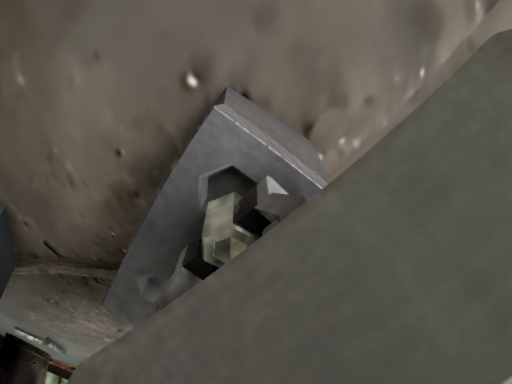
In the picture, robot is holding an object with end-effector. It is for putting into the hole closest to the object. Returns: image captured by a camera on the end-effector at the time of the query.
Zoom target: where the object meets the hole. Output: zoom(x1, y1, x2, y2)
zoom(150, 140, 290, 280)
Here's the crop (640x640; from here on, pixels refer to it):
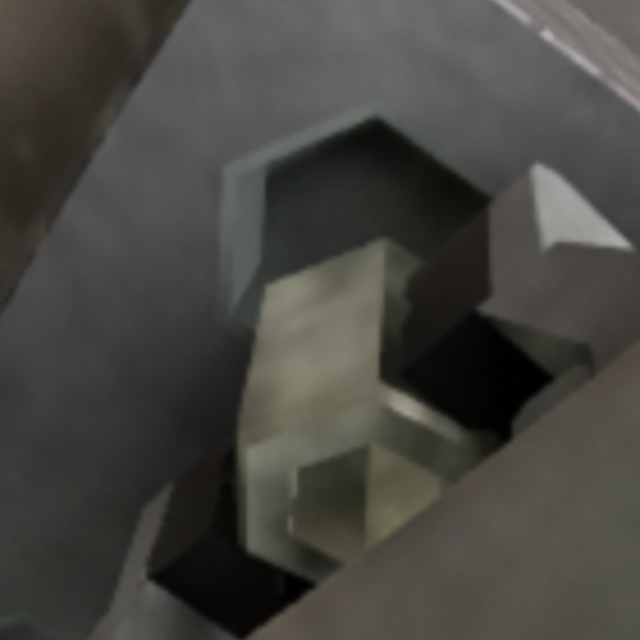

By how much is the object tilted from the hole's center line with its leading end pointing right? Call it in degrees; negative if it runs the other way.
-8

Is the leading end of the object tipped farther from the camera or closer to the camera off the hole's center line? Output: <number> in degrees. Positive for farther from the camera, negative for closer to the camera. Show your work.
Leading end at (376,348)
20 mm back along its center line: (369,493)
If it were straight, that would be at (343,465)
The difference has a component of 20.7 px farther from the camera
At about 10.37 px/mm, that's 20.7 / 10.37 = 2.0 mm
Its rear end leans asin(2.0 / 20) = 6° that way, so its leading end points closer to the camera
=> -6

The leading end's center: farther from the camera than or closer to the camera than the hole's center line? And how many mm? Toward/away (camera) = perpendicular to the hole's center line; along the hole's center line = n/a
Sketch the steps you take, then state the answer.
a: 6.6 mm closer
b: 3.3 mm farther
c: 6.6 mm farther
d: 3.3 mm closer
Leading end at (376,348), hole at (361,263)
Gap along the axis ≈ 2.9 mm
Pushed straight in, it lands at (380,335)
Its miss has a component of 62.8 px farther from the camera
Scale that way ≈ 9.54 px/mm
Offset = 62.8 / 9.54 = 6.6 mm
=> c
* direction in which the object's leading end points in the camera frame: [-0.05, -0.49, 0.87]
